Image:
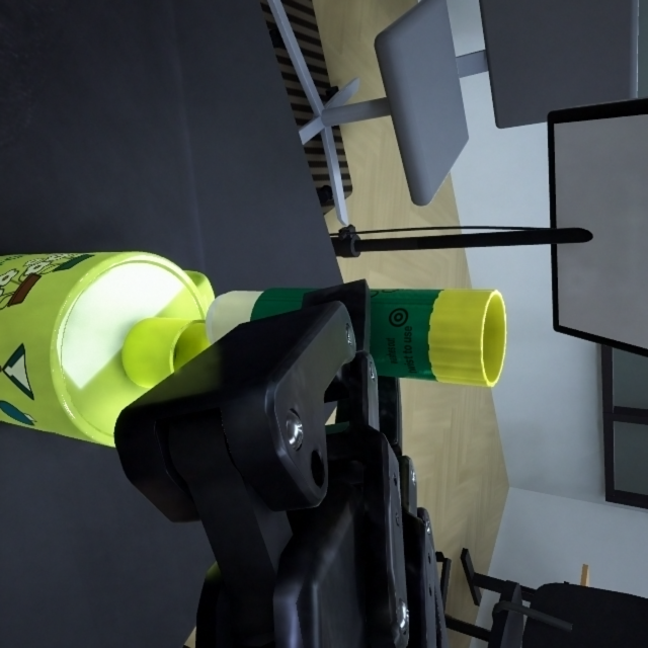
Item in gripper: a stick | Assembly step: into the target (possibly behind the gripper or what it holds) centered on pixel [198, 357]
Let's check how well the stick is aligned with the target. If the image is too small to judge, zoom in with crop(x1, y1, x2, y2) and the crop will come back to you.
crop(90, 110, 490, 510)
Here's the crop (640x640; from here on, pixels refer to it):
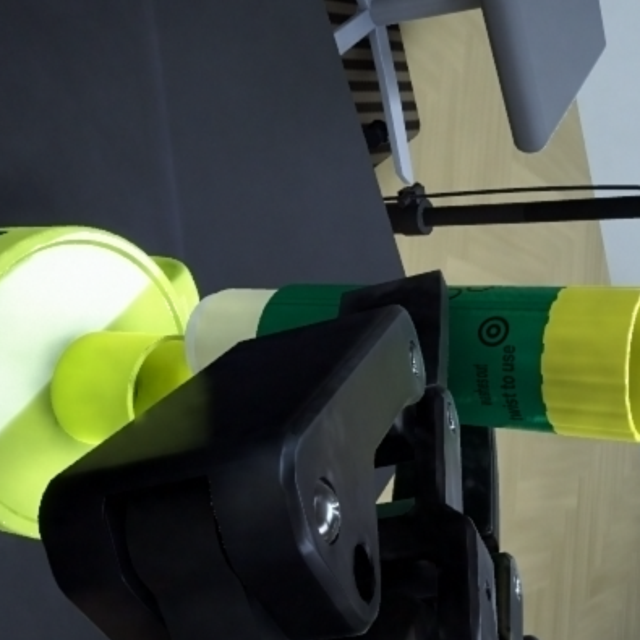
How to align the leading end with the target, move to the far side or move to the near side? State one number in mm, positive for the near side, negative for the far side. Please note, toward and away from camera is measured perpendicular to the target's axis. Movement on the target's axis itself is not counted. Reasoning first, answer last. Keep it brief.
Leading end at [216, 341], target at [174, 394]
Gap along the axis ≈ 5.5 mm
Pushed straight in, it lands at [200, 340]
Its miss has a component of 22.1 px to the far side
Scale that way ≈ 2.75 px/mm
Offset = 22.1 / 2.75 = 8.0 mm
Answer: 8.0
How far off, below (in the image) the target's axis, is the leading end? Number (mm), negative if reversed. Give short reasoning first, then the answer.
Leading end at [216, 341], target at [174, 394]
Gap along the axis ≈ 5.5 mm
Pushed straight in, it lands at [200, 340]
Its miss has a component of 56.3 px toward the top of the picture
Scale that way ≈ 3.89 px/mm
Offset = 56.3 / 3.89 = 14.5 mm
Answer: -14.5
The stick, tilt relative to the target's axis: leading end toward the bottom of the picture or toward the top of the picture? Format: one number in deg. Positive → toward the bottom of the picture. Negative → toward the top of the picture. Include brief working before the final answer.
Leading end at [216, 341]
50 mm back along its center line: [382, 350]
If it were straight, that would be at [381, 349]
The difference has a component of 0.9 px toward the bottom of the picture
At about 4.39 px/mm, that's 0.9 / 4.39 = 0.2 mm
Its tail end leans asin(0.2 / 50) = 0° that way
Answer: 0
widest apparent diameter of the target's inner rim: 110 px
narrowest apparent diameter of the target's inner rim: 78 px
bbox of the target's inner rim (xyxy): [132, 340, 211, 449]
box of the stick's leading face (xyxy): [182, 293, 247, 388]
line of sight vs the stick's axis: 48°
